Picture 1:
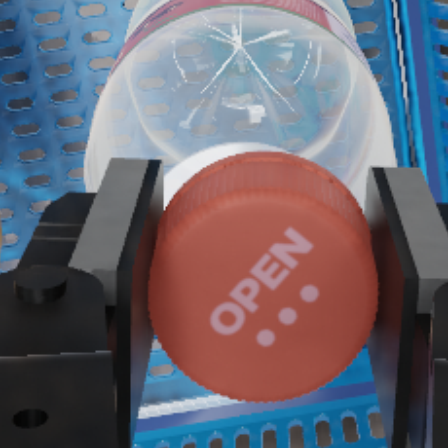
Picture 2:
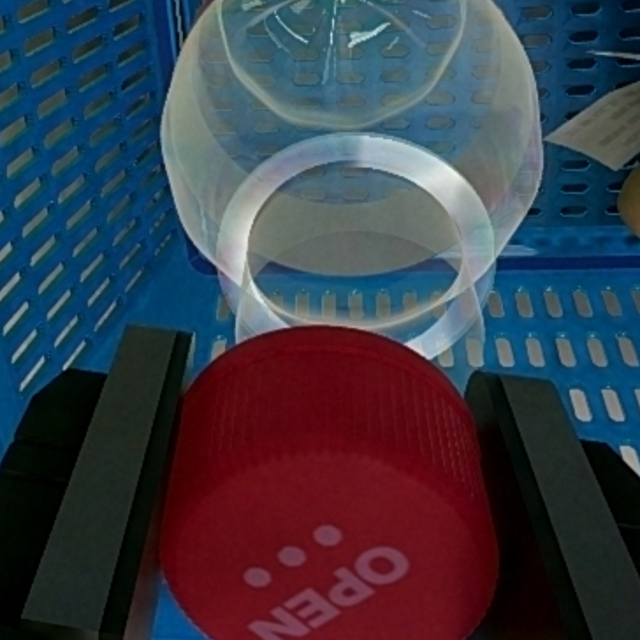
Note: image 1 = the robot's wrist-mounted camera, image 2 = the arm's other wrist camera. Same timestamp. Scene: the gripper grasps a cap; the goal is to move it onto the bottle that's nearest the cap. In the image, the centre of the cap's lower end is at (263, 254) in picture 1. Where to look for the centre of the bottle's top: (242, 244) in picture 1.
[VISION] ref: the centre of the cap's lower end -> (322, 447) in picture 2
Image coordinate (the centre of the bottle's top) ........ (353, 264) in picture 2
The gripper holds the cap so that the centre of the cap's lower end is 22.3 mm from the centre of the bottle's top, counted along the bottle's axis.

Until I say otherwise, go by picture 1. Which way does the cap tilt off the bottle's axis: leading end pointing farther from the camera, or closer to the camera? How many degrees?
Farther, 1.1°
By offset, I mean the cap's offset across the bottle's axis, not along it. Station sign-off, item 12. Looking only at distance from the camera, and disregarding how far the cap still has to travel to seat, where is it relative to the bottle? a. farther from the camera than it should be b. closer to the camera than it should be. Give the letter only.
b
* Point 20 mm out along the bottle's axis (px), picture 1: (243, 300)
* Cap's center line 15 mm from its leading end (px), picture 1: (263, 301)
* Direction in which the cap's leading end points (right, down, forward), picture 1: [-0.05, -0.21, 0.98]
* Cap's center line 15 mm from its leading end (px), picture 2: (325, 577)
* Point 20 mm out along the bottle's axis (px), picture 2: (359, 372)
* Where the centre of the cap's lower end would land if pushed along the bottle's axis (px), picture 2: (323, 316)
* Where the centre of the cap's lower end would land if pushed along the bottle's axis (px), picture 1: (260, 197)
